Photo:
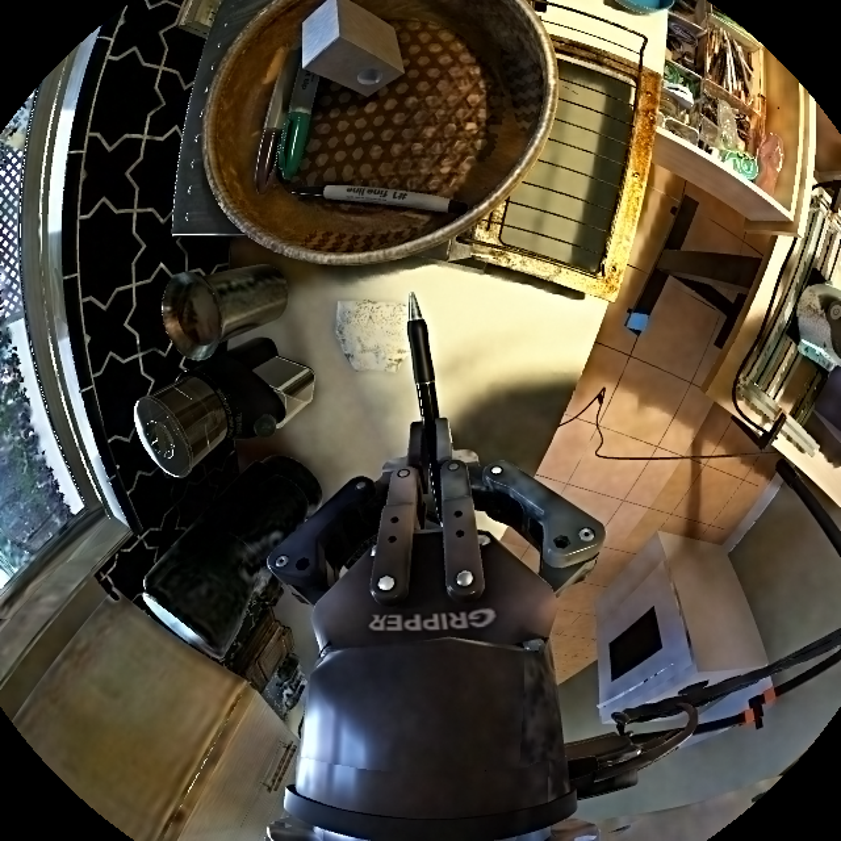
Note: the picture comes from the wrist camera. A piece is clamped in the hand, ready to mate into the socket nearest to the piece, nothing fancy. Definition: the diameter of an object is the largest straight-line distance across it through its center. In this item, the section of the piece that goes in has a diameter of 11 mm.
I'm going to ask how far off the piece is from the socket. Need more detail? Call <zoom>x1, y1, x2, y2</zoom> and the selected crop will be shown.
<zoom>150, 30, 580, 460</zoom>
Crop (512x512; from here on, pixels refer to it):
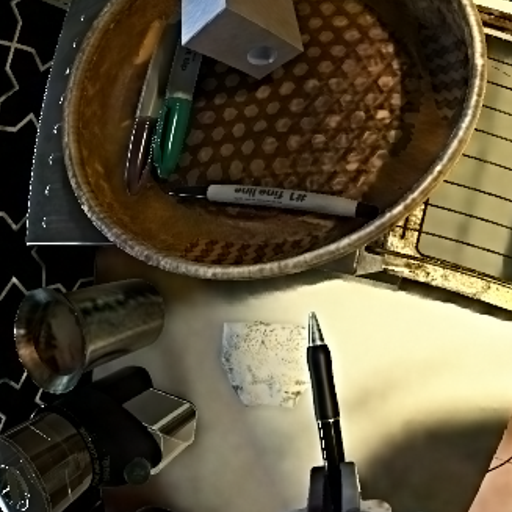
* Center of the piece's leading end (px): [311, 312]
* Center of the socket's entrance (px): [262, 55]
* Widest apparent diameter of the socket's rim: 30 px
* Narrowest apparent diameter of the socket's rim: 18 px
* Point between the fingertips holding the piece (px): [337, 480]
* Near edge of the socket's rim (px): [260, 46]
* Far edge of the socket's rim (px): [263, 64]
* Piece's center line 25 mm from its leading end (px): [320, 367]
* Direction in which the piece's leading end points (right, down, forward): [-0.15, -0.95, -0.26]
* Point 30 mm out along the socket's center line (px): [267, 91]
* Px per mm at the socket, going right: 1.9
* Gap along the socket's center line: 15.40 cm
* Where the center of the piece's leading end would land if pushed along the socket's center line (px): [271, 58]
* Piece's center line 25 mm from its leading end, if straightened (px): [320, 367]

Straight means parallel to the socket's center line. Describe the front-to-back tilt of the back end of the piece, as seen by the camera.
Leaning away from the camera

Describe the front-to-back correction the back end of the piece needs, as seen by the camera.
Leaning toward the camera

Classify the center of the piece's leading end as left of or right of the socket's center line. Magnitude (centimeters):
0.46 cm right

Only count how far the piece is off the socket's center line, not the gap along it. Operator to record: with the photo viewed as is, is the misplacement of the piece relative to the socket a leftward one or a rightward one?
Rightward

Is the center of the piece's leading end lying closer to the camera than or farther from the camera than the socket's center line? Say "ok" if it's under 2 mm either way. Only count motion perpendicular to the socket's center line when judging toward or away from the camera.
Farther

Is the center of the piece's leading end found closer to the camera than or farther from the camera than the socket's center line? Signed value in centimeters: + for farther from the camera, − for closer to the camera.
0.34
